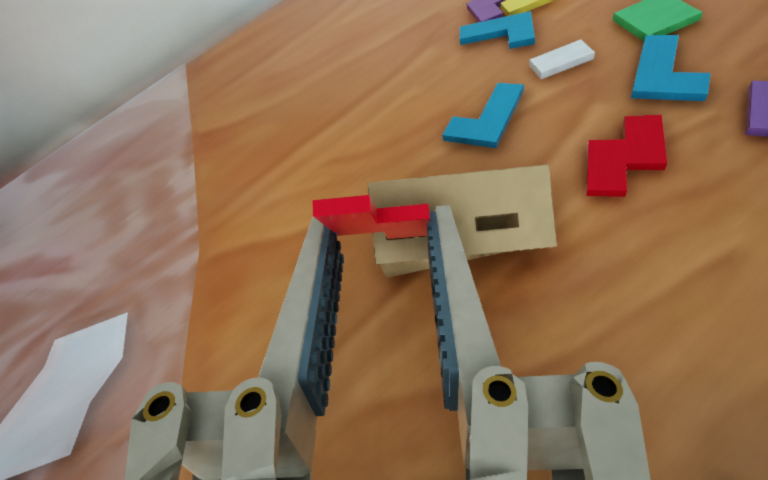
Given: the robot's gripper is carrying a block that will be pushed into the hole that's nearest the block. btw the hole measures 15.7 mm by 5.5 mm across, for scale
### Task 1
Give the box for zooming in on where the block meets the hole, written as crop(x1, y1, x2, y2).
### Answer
crop(360, 190, 460, 290)
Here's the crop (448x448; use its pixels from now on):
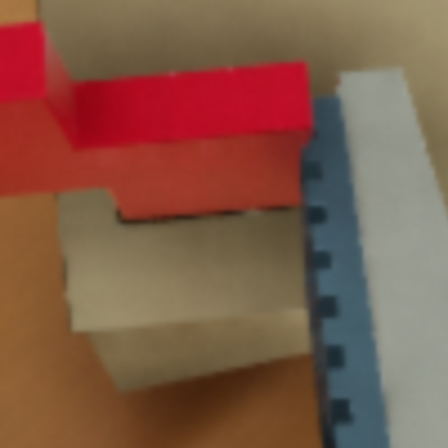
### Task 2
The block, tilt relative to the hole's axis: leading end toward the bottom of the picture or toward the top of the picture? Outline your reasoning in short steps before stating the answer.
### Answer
Leading end at (213, 185)
30 mm back along its center line: (193, 103)
If it were straight, that would be at (237, 178)
The difference has a component of 74.7 px toward the top of the picture
At about 15.69 px/mm, that's 74.7 / 15.69 = 4.8 mm
Its tail end leans asin(4.8 / 30) = 9° that way, so its leading end points toward the bottom of the picture
=> down
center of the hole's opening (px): (210, 184)
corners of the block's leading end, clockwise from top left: (119, 165), (302, 149), (307, 204), (123, 220)
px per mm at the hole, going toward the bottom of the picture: 12.3
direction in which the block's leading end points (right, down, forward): [0.10, 0.15, 0.98]
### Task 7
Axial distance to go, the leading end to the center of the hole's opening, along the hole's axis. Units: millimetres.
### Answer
Hard to tell from nearly end-on: about 0 to 16 mm. A side view would settle it.
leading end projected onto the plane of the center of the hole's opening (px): (211, 185)
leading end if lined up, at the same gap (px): (211, 183)
